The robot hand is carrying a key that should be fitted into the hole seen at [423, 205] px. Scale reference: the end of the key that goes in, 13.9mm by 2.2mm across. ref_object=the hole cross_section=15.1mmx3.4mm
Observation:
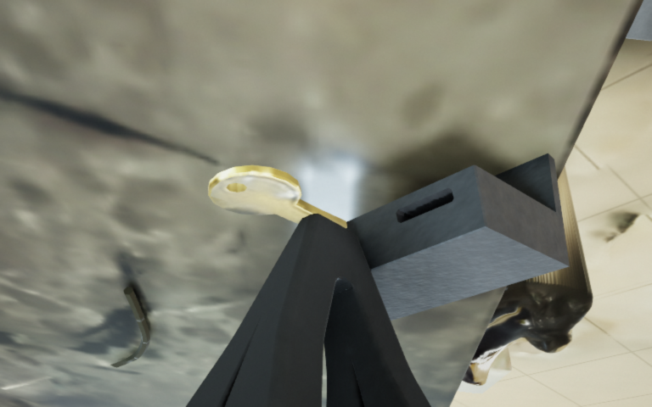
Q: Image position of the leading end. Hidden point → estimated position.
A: [337, 229]
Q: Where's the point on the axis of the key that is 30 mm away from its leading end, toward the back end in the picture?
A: [236, 184]
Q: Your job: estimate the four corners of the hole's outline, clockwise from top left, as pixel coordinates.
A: [395, 210], [451, 186], [454, 200], [397, 224]
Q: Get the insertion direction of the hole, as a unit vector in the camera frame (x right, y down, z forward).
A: [0.69, 0.28, 0.67]
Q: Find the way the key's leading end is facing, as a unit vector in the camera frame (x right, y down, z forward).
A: [0.69, 0.33, 0.65]
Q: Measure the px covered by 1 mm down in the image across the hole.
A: 4.6
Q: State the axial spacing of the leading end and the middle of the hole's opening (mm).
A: 5.1 mm
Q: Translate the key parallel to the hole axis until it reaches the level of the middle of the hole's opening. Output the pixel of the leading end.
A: [352, 234]
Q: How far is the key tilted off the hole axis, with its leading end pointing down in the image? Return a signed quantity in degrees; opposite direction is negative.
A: 3
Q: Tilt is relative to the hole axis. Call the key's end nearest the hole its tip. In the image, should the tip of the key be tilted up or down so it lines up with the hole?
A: up
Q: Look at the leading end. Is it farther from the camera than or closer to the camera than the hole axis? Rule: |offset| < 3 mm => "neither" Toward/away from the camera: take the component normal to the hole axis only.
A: Farther
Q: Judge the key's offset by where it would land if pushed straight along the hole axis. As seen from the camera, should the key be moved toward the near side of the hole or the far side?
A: near
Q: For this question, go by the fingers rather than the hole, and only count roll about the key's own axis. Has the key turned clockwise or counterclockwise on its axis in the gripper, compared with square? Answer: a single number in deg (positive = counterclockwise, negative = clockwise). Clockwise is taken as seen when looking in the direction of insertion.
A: 0
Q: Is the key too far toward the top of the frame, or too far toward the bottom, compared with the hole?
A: Too far toward the bottom
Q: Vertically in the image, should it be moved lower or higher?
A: Higher
